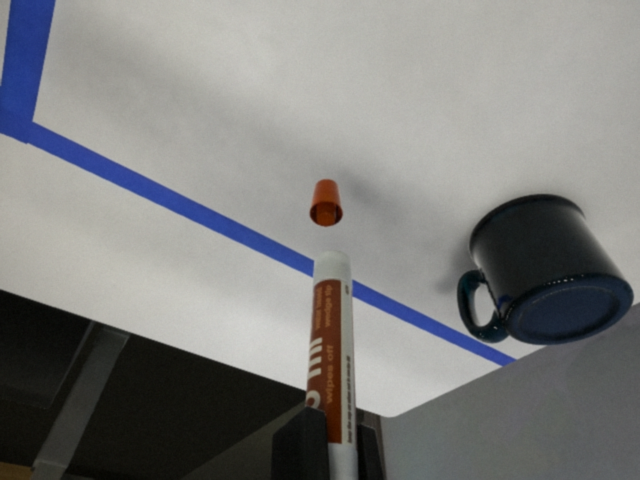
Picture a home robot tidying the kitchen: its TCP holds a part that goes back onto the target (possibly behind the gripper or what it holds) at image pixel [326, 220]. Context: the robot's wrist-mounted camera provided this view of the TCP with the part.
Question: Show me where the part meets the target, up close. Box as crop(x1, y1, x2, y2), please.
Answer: crop(240, 150, 430, 340)
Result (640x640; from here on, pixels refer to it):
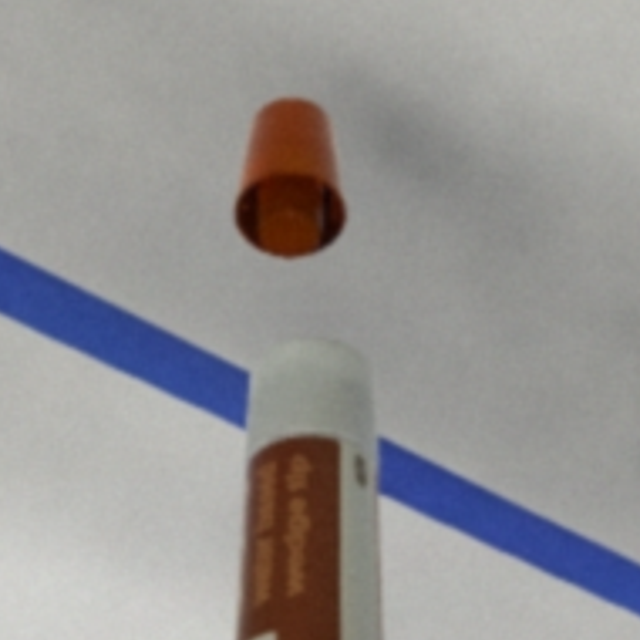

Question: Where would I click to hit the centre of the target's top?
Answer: (289, 237)

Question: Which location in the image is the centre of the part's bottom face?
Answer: (312, 380)

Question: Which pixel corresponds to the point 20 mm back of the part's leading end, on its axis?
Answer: (310, 495)

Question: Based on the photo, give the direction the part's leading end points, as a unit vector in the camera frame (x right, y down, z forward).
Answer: [0.04, -0.69, 0.72]

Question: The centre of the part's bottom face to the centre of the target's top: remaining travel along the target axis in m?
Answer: 0.0330 m

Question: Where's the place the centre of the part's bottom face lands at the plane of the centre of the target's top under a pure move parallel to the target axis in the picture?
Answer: (312, 227)

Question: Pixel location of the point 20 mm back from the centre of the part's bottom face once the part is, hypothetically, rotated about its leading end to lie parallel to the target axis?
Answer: (312, 494)

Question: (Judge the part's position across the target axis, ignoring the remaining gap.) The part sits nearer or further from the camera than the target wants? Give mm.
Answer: Nearer, 2.2 mm.

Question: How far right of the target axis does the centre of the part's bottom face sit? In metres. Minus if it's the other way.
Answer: +0.0036

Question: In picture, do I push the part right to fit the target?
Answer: No

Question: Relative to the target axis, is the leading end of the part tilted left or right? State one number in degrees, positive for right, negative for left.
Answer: +1

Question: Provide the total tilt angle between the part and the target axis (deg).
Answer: 1
